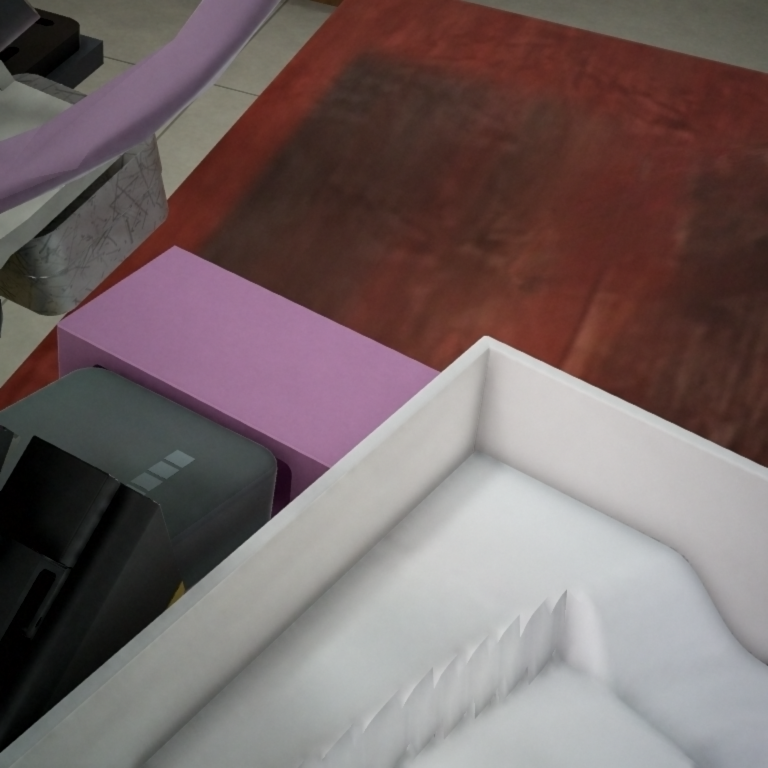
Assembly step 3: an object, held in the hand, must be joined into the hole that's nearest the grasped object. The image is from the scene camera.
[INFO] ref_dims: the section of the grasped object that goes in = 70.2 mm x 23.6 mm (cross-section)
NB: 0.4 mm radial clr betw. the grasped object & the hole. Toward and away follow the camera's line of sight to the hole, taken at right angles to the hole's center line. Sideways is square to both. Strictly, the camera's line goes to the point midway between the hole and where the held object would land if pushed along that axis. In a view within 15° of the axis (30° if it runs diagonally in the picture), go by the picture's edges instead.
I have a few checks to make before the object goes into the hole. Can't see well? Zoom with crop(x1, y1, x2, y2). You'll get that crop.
crop(0, 280, 340, 620)
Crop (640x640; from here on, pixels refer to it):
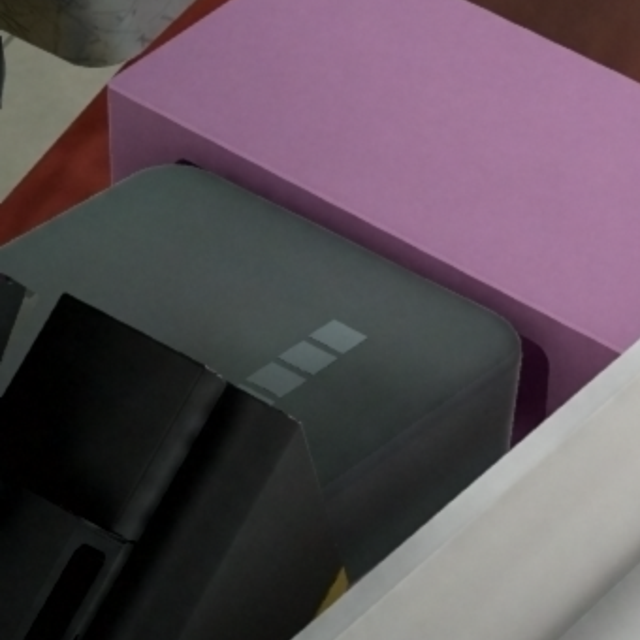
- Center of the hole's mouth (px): (354, 310)
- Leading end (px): (348, 299)
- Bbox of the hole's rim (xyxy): [173, 151, 550, 473]
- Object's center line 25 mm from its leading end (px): (239, 369)
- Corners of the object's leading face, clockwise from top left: (192, 156), (525, 321), (508, 447), (183, 280)
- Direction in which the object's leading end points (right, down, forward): [0.53, -0.37, 0.76]
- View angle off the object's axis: 47 degrees
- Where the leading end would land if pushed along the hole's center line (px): (355, 294)
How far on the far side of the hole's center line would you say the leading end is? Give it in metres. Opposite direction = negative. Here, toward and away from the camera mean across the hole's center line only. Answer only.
-0.0026
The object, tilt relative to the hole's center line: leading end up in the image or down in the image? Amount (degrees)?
Down, 4 degrees
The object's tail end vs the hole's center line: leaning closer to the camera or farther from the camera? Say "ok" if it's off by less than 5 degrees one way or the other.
Closer
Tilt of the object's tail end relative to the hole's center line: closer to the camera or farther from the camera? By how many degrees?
Closer, 6 degrees
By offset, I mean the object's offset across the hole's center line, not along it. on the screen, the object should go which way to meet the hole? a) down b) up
a
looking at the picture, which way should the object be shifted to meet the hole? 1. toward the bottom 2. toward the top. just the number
1
